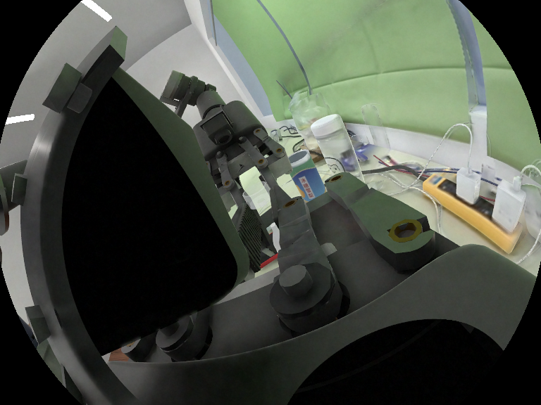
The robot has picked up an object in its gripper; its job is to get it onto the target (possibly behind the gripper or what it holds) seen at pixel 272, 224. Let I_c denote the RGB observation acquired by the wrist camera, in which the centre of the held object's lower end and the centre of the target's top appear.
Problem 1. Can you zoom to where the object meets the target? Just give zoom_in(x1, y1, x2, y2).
zoom_in(220, 140, 320, 240)
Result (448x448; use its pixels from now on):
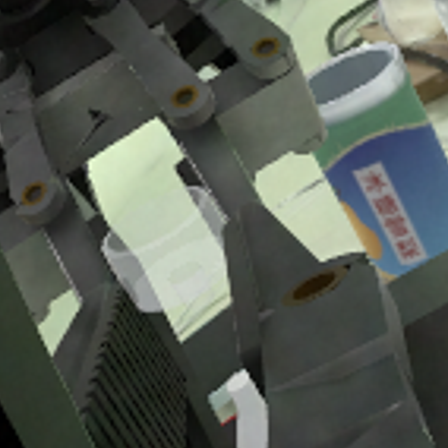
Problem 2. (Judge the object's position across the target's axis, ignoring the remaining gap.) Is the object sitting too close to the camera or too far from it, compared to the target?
Too far
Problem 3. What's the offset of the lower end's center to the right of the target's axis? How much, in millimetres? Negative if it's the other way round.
+2.5
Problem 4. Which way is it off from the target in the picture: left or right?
Right
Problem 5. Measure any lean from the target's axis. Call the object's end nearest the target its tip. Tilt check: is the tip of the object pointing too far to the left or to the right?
left
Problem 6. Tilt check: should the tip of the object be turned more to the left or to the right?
right
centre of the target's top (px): (238, 381)
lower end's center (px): (200, 300)
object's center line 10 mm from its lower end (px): (173, 253)
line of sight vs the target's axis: 58 deg
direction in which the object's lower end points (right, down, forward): [0.43, 0.78, 0.46]
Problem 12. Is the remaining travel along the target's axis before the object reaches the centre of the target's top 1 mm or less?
no
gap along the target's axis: 13.4 mm
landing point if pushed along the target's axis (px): (239, 357)
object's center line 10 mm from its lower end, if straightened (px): (170, 255)
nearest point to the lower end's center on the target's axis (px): (197, 323)
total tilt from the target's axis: 4 deg
